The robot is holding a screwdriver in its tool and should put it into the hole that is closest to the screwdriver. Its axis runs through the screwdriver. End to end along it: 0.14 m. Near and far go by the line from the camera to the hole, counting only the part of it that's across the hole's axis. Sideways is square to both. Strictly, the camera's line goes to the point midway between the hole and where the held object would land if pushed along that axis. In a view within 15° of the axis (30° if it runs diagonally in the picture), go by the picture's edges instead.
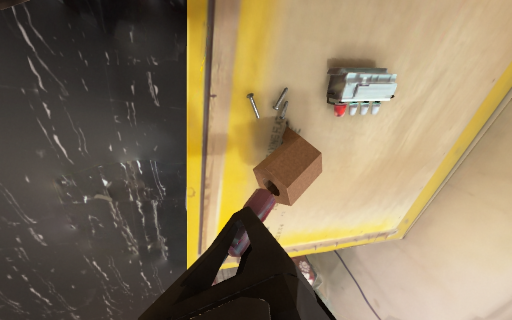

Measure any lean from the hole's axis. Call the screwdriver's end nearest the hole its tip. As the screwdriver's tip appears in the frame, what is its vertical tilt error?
Tip tilted up

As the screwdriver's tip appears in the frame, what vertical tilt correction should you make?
Tip tilted down

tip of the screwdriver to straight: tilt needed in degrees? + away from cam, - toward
-10°

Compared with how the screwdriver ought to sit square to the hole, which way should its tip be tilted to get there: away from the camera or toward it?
Toward it
